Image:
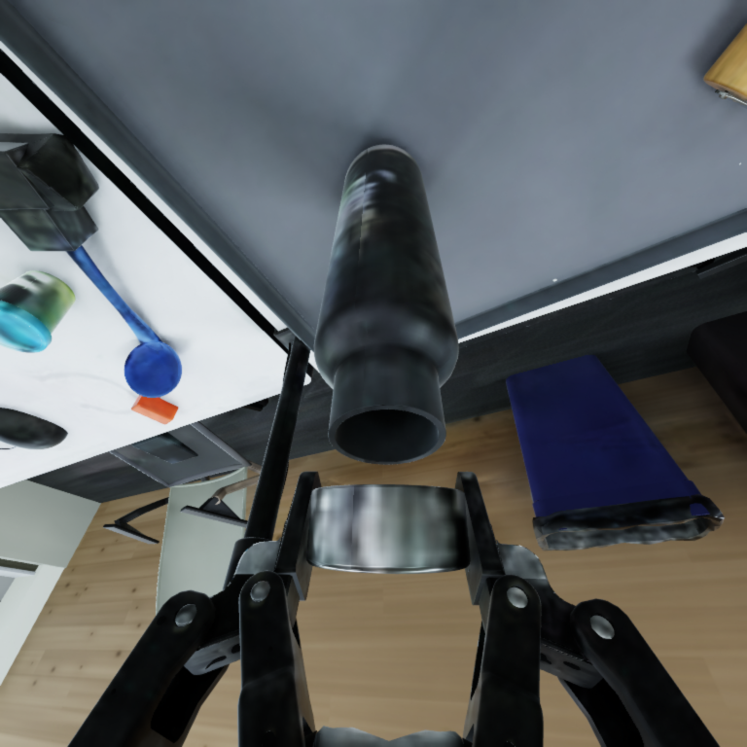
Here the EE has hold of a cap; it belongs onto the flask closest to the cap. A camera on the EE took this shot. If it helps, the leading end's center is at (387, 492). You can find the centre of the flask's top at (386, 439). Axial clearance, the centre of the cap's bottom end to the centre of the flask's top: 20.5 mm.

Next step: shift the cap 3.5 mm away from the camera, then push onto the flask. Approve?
No. That move goes the wrong way. Swing the cap's tail end 16 degrees toward the camera, pivoting on its leading end. Shift the cap 3.5 mm toward the camera. Then guide it straight on.
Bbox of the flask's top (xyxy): [328, 404, 446, 465]
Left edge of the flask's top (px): (327, 439)
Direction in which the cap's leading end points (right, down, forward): [0.01, -0.91, 0.41]
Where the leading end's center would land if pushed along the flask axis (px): (386, 443)
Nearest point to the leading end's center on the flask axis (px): (387, 488)
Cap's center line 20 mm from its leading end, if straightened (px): (388, 550)
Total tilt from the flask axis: 16 degrees
